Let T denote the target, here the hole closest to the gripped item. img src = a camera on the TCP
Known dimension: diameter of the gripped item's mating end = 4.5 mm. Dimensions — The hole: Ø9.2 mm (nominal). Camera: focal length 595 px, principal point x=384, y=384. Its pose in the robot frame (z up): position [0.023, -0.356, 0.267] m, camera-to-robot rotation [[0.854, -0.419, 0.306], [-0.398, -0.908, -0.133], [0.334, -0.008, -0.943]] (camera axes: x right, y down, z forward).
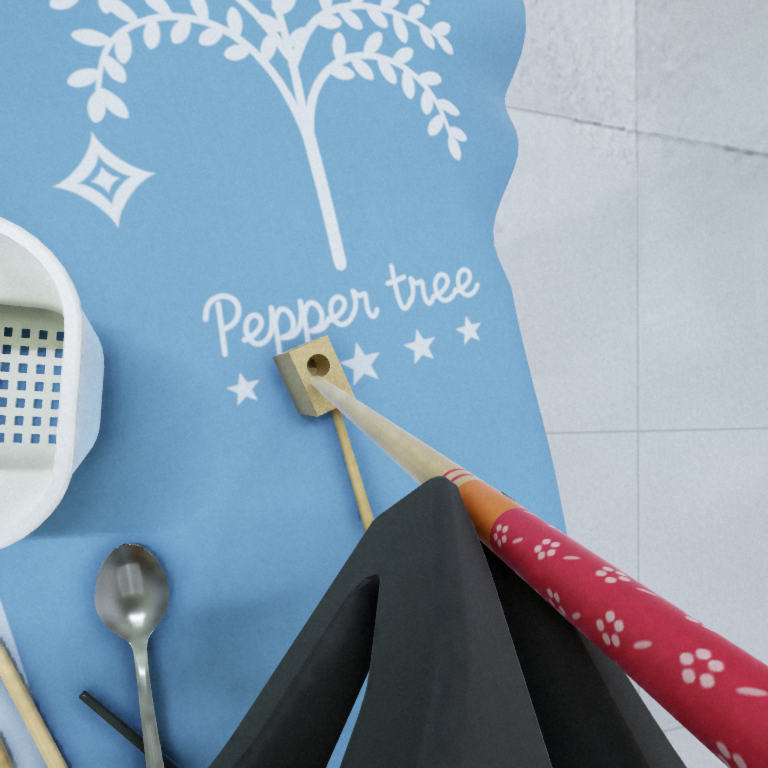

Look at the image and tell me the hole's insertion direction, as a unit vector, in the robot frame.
[0.00, 0.00, -1.00]

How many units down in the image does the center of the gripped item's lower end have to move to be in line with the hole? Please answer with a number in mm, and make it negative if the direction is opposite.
-6

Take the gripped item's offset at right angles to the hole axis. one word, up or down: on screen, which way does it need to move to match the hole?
up

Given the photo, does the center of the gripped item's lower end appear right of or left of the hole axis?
Left

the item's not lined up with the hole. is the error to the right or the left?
to the left

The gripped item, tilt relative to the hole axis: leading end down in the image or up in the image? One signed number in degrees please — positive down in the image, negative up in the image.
-7

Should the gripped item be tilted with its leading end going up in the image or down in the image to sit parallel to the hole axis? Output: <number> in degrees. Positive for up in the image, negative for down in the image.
-7

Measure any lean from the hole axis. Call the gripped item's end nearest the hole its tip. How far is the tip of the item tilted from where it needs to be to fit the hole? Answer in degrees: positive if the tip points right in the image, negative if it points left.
+6°

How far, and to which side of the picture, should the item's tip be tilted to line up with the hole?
6° to the left

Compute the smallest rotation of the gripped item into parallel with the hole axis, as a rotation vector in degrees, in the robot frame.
[-4, 8, 0]

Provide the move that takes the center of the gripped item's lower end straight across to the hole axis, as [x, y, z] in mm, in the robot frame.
[6.0, 4.1, 0.0]
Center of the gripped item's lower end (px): x=316, y=381
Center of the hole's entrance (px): x=318, y=365
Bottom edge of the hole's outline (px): x=318, y=377
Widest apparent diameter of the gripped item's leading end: 11 px
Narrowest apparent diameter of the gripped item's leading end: 11 px
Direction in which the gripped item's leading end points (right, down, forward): [-0.24, -0.11, 0.97]
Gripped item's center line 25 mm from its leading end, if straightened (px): x=334, y=380
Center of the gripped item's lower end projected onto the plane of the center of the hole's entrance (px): x=309, y=381
